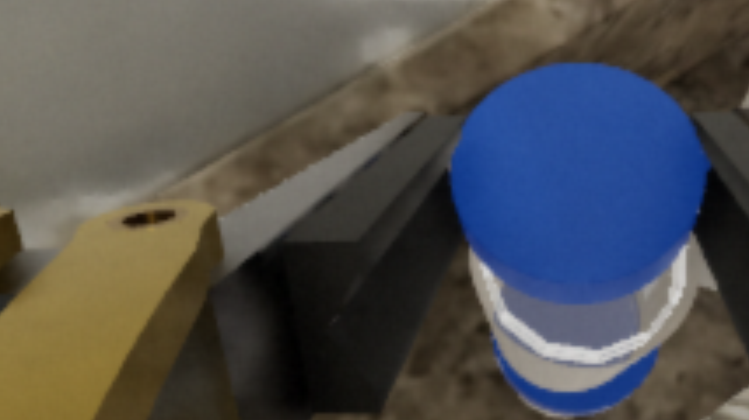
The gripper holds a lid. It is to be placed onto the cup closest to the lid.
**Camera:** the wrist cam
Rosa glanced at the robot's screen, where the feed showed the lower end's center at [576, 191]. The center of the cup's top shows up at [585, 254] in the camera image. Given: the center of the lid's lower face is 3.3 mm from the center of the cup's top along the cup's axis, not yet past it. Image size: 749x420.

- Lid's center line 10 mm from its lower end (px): [577, 164]
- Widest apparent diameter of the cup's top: 206 px
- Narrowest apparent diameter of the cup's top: 193 px
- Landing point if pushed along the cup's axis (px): [575, 198]

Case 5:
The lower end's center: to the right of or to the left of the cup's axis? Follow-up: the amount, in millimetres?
4 mm left

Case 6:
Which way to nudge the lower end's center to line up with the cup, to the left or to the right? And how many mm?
4 mm right

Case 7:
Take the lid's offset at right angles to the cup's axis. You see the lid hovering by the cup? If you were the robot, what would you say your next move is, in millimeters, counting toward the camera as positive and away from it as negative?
+11 mm

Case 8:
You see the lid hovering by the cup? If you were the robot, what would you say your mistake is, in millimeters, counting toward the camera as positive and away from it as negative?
-11 mm

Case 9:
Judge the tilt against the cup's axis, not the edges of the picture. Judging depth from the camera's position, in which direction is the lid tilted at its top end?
Away from the camera's position

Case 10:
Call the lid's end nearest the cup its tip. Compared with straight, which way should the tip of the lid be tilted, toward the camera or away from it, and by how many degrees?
Away from the camera, 4°
